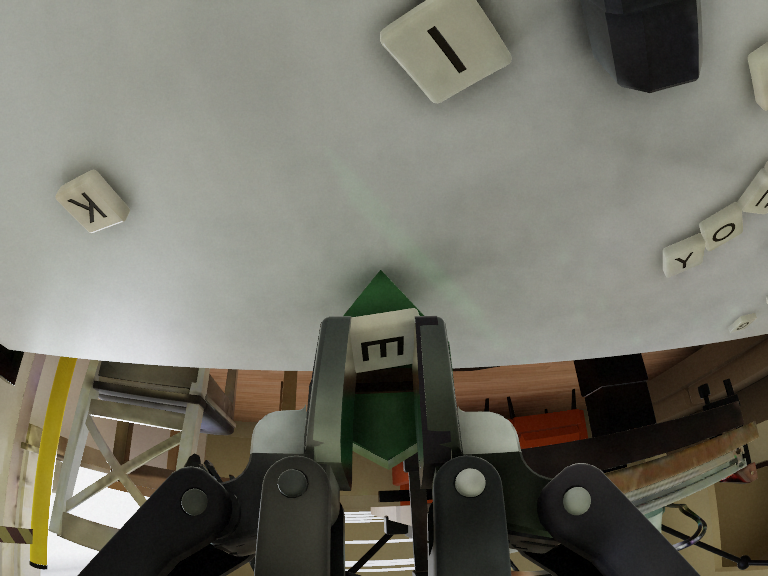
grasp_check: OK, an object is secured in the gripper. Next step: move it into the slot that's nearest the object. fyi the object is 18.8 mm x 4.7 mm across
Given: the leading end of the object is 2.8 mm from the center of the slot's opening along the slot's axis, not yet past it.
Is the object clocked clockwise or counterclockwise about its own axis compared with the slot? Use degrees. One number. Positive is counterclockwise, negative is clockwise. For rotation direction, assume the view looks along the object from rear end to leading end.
+9
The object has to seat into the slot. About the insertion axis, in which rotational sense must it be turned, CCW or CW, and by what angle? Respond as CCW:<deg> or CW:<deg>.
CW:9
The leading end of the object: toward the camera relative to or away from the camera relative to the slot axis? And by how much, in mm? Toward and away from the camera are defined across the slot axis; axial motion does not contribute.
Away, 4.4 mm
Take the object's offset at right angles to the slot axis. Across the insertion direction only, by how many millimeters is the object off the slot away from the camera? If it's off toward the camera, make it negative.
+4.4 mm
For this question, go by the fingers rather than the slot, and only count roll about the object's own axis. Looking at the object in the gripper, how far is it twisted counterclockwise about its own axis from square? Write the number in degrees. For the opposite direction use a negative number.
+11
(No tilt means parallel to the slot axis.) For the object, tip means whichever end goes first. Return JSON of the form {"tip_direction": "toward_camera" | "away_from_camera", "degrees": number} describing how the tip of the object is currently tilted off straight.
{"tip_direction": "toward_camera", "degrees": 14}
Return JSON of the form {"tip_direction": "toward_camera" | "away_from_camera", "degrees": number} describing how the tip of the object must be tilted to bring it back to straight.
{"tip_direction": "away_from_camera", "degrees": 14}
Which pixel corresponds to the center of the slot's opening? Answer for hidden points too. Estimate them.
[384, 380]
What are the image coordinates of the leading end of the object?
[384, 362]
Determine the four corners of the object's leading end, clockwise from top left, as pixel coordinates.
[350, 361], [415, 350], [419, 363], [353, 375]
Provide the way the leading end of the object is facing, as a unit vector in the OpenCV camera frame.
[0.03, 0.72, 0.69]
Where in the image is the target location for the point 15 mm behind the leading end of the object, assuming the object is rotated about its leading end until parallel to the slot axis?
[383, 341]
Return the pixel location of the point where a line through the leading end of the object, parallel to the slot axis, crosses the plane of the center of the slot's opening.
[385, 366]
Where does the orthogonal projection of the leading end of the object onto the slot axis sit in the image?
[384, 377]
